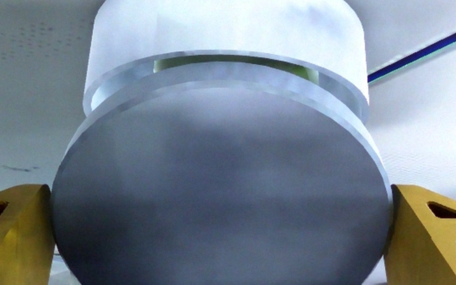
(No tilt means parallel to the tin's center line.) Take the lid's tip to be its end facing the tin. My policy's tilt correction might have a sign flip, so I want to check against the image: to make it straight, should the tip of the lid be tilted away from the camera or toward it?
The tip should be tilted toward the camera.
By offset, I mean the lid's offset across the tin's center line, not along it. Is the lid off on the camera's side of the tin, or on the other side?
the camera's side
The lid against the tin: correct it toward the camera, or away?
away
